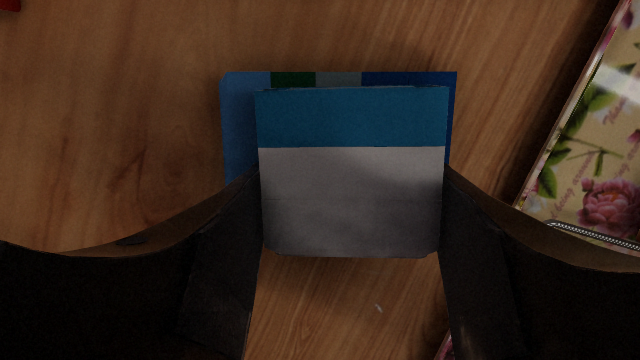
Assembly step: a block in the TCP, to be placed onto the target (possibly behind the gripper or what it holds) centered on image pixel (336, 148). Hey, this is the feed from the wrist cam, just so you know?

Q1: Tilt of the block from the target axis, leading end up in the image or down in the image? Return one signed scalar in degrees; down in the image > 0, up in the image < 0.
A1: -1
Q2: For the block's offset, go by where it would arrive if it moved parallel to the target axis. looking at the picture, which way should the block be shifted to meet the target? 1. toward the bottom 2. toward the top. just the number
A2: 2
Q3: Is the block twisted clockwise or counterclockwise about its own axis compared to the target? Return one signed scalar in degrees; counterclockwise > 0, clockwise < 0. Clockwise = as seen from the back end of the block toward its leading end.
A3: 1
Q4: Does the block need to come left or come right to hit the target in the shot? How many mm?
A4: Left, 6 mm
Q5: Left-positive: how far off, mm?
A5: -6 mm
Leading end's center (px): (350, 157)
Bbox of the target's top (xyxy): [222, 70, 458, 221]
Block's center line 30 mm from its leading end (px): (349, 175)
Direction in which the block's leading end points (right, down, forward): [0.09, -0.28, 0.96]
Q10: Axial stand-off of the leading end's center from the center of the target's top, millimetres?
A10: Unclear from nearly end-on: about 0 to 6 mm. A side view would settle it.
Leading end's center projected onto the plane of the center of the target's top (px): (350, 156)
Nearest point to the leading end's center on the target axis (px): (335, 149)
